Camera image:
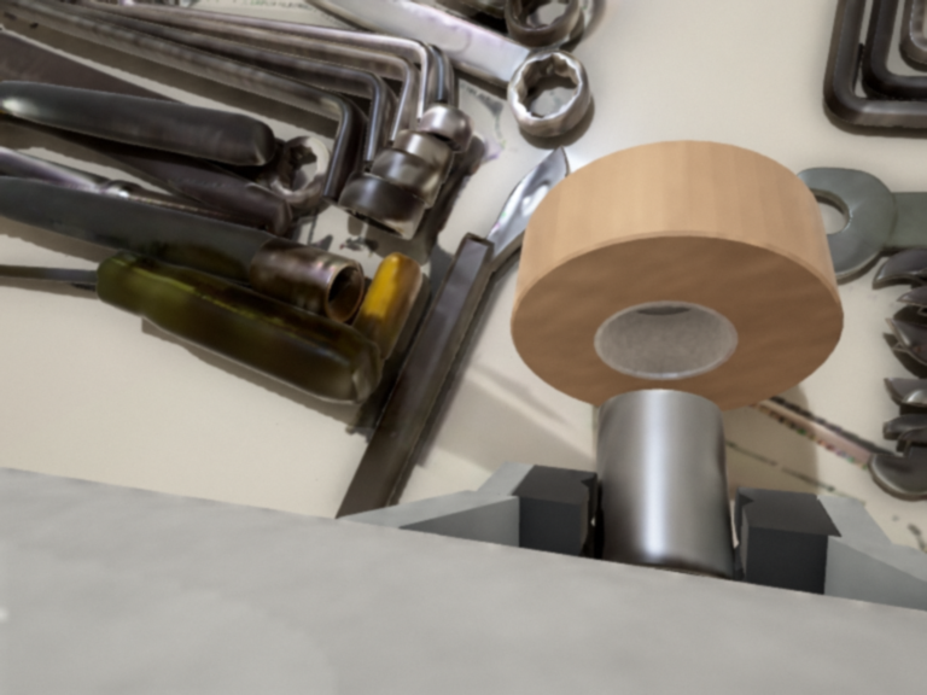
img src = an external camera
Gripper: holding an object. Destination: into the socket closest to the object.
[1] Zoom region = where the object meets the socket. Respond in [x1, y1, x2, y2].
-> [427, 195, 927, 695]
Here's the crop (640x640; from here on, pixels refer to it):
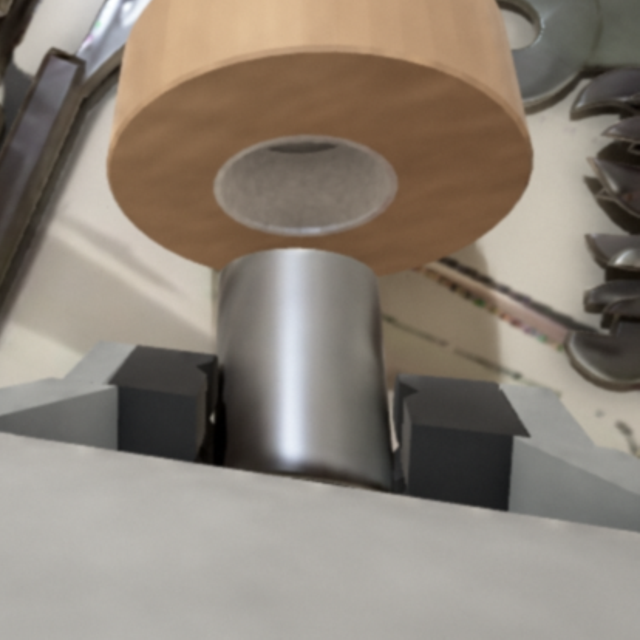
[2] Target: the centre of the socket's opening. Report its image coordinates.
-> (302, 190)
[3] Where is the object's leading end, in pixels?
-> (295, 280)
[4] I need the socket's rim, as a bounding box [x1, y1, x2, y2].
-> [220, 140, 389, 233]
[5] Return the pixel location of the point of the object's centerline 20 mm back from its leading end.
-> (299, 435)
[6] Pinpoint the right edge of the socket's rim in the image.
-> (391, 189)
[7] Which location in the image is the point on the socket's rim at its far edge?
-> (302, 233)
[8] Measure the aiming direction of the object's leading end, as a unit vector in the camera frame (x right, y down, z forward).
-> [0.13, -0.87, 0.47]
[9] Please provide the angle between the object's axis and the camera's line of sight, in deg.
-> 67°
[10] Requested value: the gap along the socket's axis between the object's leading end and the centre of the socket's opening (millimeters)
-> 17.0 mm
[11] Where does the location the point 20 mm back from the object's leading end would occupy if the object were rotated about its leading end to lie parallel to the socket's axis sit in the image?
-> (297, 431)
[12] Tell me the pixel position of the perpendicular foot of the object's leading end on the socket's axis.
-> (303, 293)
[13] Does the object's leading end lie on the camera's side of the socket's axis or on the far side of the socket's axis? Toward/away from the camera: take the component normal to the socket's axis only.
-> Camera's side
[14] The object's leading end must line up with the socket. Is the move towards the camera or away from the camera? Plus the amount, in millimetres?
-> Away, 3.8 mm
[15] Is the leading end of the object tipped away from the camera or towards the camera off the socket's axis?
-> Towards
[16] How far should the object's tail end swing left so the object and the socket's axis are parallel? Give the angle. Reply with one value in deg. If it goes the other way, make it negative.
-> +1
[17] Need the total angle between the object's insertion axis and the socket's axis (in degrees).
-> 5°
